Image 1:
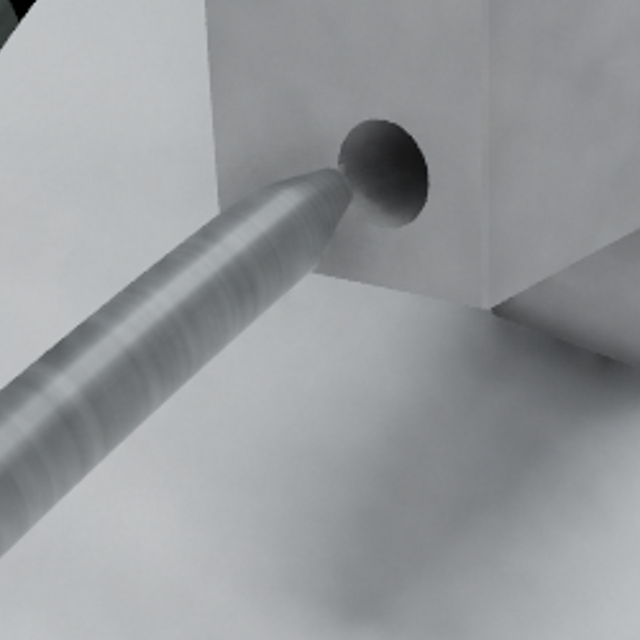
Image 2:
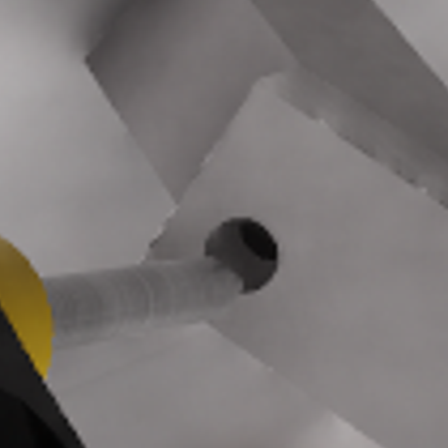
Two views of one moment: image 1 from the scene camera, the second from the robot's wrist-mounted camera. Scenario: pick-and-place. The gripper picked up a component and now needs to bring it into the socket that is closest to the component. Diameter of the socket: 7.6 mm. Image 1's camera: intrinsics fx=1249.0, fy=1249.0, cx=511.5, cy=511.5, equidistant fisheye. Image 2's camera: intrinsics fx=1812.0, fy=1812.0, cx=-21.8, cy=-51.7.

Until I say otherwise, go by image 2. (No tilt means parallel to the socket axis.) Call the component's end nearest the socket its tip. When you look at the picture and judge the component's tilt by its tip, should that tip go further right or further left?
The tip should go further left.

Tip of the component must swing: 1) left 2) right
1

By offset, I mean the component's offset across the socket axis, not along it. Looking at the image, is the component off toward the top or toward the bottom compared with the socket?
It's off toward the bottom of the image.

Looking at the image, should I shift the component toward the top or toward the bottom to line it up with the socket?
Shift it toward the top of the image.

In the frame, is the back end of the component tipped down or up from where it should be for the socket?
up
